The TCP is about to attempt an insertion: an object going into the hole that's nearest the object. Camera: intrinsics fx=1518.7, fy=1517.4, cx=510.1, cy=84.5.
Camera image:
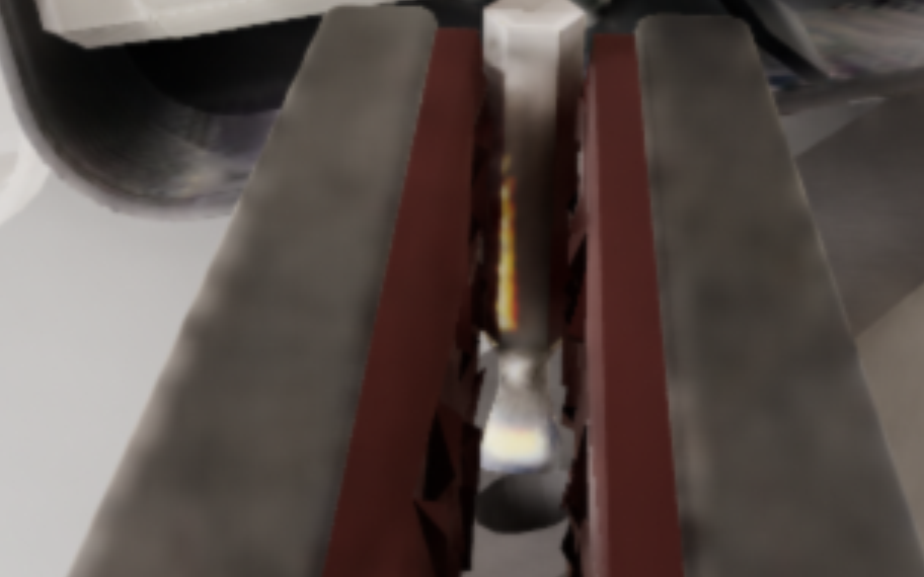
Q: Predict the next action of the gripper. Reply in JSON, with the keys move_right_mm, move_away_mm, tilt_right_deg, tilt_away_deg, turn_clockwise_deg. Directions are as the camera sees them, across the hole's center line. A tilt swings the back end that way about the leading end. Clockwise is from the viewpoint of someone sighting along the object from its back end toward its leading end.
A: {"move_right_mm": 0.0, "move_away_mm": -0.1, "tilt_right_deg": -10, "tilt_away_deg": 14, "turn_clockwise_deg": 0}
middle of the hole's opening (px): (528, 499)
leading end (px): (521, 468)
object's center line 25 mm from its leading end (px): (534, 54)
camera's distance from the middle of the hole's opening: 8.5 cm
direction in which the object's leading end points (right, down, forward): [-0.02, 0.88, 0.47]
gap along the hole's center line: 1.8 mm
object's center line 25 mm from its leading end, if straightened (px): (426, 24)
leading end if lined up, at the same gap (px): (522, 469)
